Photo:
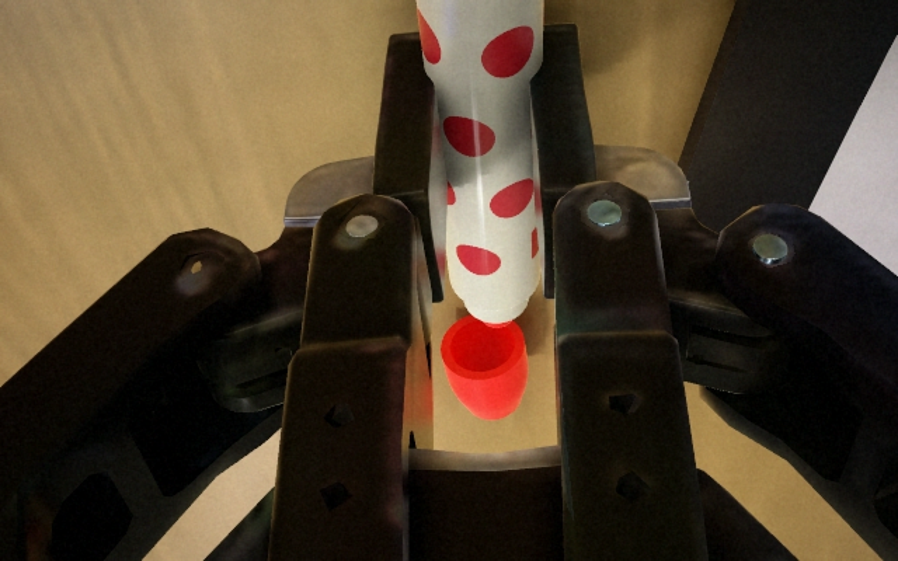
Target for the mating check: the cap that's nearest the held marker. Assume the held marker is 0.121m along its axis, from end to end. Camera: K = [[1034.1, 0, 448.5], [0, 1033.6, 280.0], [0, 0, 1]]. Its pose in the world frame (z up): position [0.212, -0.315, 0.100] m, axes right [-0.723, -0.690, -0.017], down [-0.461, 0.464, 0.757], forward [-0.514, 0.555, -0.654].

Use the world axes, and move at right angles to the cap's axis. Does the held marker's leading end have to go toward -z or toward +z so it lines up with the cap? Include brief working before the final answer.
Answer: Move to the right ≈ -4.1 mm, along [-0.60, -0.78, -0.15]
Move further from the camera ≈ 2.0 mm, along [0.09, 0.12, -0.99]
z: -4.1 × -0.15 + 2.0 × -0.99 = -1.4 mm
=> -z
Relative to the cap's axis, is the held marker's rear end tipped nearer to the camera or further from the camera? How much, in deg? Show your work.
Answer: If it were straight, the held marker would be seen about 39° from end-on
It's seen about 32° from end-on
Its rear end leans 39 - 32 = 7° nearer to the camera, so its leading end points further from the camera
=> Nearer, 7 deg
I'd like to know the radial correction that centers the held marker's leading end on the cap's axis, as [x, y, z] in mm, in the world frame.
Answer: [2.6, 3.5, -1.4]
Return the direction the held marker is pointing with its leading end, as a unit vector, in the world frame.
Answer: [-0.73, 0.67, -0.11]
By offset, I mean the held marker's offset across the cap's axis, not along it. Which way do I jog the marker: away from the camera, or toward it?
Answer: away
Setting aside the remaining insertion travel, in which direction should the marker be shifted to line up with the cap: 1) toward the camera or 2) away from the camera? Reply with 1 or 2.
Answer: 2
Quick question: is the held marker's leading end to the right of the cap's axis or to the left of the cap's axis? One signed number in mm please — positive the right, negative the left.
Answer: 4.1
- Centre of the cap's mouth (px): [482, 345]
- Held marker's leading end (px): [497, 316]
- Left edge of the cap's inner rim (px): [450, 351]
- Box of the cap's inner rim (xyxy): [450, 319, 514, 371]
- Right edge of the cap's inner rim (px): [514, 338]
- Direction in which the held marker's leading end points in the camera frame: [0.07, 0.56, 0.82]
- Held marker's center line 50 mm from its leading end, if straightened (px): [459, 122]
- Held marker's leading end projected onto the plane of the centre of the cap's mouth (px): [503, 348]
